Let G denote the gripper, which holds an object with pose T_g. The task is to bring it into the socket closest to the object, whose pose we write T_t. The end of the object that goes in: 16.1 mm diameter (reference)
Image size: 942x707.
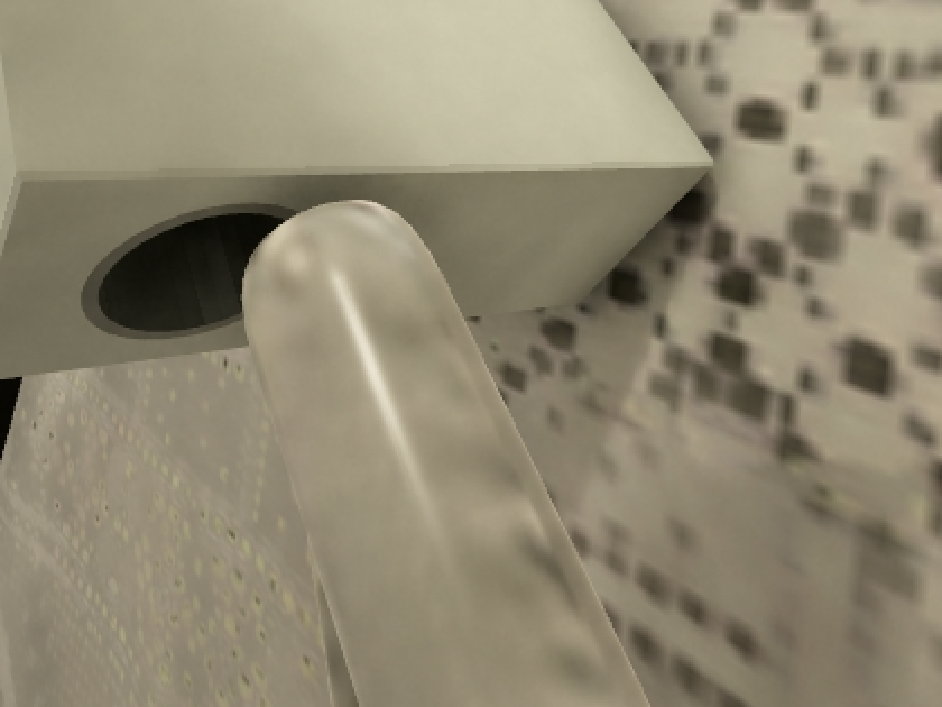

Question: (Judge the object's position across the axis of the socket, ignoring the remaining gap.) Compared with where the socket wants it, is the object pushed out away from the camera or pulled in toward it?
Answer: Pulled in
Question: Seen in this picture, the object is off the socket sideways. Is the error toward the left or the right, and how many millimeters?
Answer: Toward the right, 9.9 mm
